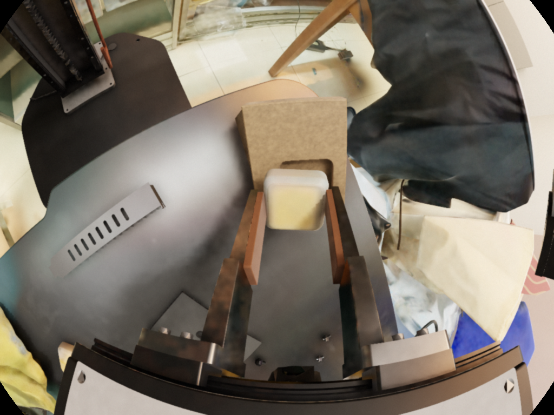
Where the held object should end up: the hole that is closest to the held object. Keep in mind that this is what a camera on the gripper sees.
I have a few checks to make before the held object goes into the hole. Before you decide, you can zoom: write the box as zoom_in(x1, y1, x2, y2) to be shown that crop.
zoom_in(210, 130, 360, 280)
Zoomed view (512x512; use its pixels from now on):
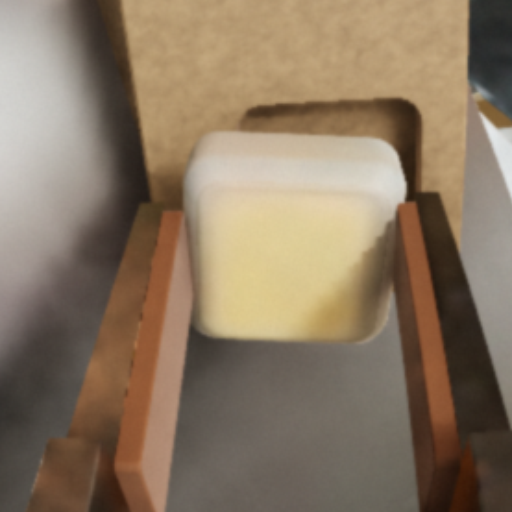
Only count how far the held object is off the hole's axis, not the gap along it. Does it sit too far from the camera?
No.
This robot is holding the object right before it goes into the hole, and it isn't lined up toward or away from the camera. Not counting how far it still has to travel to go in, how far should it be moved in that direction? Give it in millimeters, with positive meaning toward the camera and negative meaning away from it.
-4.4 mm
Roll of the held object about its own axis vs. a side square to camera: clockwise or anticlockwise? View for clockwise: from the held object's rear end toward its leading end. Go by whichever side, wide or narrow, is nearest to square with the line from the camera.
Clockwise
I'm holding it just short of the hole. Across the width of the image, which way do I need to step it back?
To the right.
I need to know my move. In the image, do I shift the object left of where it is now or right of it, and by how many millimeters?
Right of it, 7.7 mm
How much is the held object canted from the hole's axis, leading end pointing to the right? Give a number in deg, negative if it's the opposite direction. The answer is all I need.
0
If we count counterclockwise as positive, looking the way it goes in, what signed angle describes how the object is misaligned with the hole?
-6°
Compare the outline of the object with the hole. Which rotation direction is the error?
Clockwise
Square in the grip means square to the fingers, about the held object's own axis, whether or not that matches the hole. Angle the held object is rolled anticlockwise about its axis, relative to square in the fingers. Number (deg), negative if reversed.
-6
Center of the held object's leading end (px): (291, 225)
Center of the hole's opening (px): (332, 185)
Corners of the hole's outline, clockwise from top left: (233, 106), (422, 97), (419, 258), (250, 266)
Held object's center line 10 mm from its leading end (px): (290, 256)
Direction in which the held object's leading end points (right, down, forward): [0.08, -0.54, 0.84]
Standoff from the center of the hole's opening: 22.5 mm
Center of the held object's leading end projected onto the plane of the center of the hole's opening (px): (291, 167)
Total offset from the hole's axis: 8.9 mm
